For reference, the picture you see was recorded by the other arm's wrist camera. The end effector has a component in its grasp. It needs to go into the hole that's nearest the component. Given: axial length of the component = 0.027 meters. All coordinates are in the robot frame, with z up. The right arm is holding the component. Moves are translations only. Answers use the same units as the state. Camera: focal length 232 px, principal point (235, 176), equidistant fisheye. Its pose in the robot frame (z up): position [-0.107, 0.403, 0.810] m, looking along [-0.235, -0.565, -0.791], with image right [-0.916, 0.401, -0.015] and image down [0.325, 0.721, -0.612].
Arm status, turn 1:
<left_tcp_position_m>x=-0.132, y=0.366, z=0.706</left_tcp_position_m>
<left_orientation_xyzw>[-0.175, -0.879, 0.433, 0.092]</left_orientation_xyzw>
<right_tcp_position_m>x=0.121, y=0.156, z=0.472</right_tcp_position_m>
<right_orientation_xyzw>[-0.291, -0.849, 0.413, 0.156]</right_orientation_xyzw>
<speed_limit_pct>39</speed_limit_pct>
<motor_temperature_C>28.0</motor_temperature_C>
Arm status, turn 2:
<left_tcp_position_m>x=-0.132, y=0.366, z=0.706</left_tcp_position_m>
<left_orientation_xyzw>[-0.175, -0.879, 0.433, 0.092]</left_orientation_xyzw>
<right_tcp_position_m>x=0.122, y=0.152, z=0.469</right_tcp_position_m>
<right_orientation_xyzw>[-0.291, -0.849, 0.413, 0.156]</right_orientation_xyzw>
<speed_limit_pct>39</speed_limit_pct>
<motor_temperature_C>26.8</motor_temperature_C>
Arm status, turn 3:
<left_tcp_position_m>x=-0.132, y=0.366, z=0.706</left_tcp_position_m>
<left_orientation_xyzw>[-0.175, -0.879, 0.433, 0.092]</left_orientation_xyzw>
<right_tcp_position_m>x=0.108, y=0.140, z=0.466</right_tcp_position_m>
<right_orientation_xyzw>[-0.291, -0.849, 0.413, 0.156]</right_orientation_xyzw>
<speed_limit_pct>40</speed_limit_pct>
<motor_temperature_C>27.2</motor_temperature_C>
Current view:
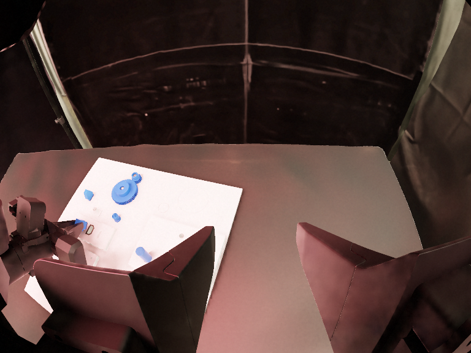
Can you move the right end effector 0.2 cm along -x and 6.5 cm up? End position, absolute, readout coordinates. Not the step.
x=0.106, y=0.140, z=0.531
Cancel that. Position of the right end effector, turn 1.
x=0.121, y=0.156, z=0.472
